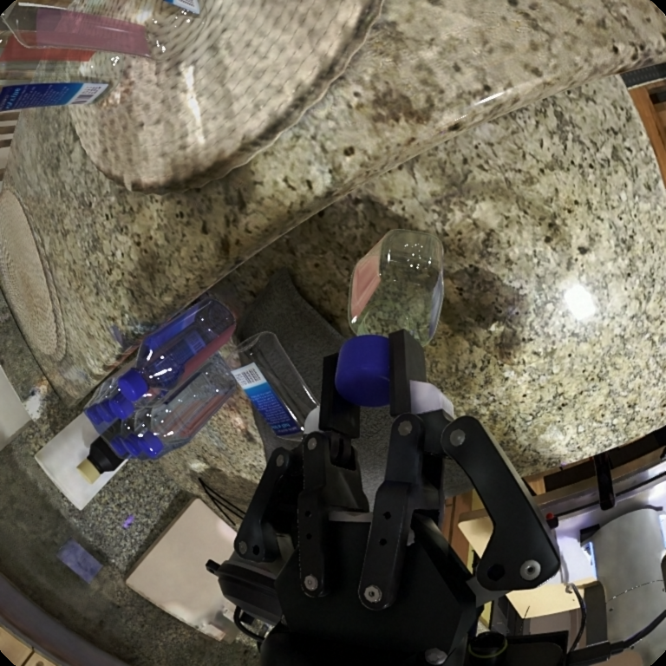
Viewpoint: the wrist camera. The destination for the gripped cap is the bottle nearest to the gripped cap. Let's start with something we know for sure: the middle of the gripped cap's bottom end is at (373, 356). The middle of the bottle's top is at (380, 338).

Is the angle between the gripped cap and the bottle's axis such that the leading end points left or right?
Left
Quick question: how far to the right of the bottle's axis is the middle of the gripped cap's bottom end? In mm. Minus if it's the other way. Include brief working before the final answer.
Leading end at (373, 356), bottle at (380, 338)
Gap along the axis ≈ 21.6 mm
Pushed straight on, it lands at (381, 335)
Its miss has a component of 0.3 px right
Scale that way ≈ 1.91 px/mm
Offset = 0.3 / 1.91 = 0.2 mm
So: 0.2
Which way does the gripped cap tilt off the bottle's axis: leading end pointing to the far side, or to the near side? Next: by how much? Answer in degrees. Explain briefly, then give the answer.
Leading end at (373, 356)
20 mm back along its center line: (368, 393)
If it were straight, that would be at (362, 381)
The difference has a component of 10.4 px to the far side
At about 1.84 px/mm, that's 10.4 / 1.84 = 5.7 mm
Its rear end leans asin(5.7 / 20) = 17° that way, so its leading end points to the near side
So: Near side, 17°
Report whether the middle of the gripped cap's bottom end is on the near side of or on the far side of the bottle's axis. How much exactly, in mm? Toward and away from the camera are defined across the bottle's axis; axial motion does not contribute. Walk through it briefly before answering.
Leading end at (373, 356), bottle at (380, 338)
Gap along the axis ≈ 21.6 mm
Pushed straight on, it lands at (381, 335)
Its miss has a component of 3.1 px to the near side
Scale that way ≈ 1.66 px/mm
Offset = 3.1 / 1.66 = 1.9 mm
So: Near side, 1.9 mm
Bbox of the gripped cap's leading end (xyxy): [340, 333, 406, 376]
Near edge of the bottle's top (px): (388, 317)
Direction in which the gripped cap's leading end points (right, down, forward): [0.17, -0.73, 0.66]
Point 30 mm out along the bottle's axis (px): (367, 369)
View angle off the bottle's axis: 30°
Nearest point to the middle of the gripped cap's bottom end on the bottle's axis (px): (371, 359)
